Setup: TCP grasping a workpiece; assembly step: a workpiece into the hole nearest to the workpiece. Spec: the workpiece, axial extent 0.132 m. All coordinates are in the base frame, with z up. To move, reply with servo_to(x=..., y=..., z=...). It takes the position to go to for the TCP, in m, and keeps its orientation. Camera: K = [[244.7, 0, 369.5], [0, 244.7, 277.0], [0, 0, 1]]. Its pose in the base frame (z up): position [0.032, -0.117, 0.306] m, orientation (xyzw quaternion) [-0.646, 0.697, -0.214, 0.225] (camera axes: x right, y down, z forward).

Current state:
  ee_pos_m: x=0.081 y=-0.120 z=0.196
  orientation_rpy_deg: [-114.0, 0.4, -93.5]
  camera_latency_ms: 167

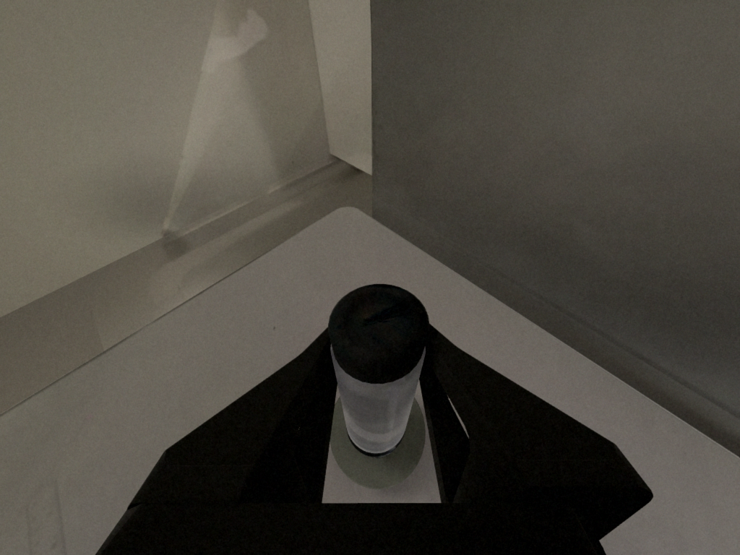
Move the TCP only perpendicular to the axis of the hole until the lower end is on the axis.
servo_to(x=0.081, y=-0.120, z=0.196)
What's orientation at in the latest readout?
[-114.0, 0.4, -93.5]
